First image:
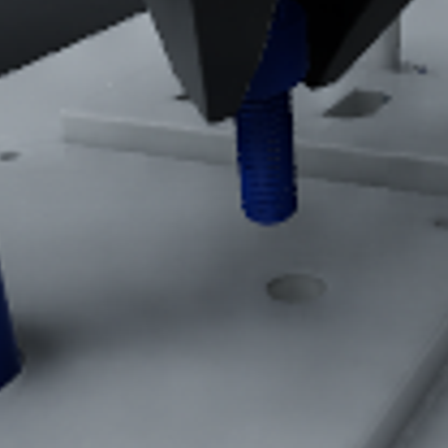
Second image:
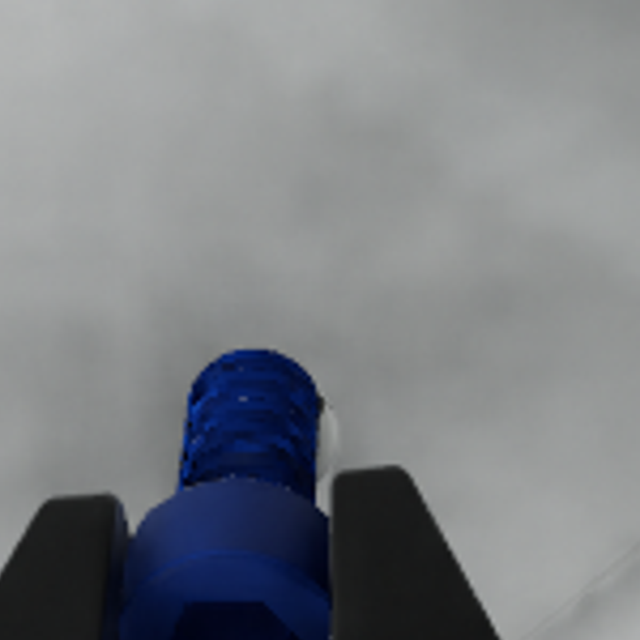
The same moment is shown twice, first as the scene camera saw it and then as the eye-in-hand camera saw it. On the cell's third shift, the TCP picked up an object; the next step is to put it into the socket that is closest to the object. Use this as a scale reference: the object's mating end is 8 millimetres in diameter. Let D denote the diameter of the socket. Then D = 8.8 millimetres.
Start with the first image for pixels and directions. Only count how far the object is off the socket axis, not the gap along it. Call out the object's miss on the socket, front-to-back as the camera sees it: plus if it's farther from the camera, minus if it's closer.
+5.2 mm

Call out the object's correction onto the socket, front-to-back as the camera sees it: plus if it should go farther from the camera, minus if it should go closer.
-5.2 mm

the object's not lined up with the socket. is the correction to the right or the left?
to the right

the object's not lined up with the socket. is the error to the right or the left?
to the left

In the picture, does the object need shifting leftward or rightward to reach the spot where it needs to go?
It needs shifting rightward.

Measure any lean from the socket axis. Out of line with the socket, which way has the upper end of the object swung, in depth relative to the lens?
Toward the lens

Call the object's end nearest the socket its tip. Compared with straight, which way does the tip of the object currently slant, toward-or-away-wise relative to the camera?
Away from the camera
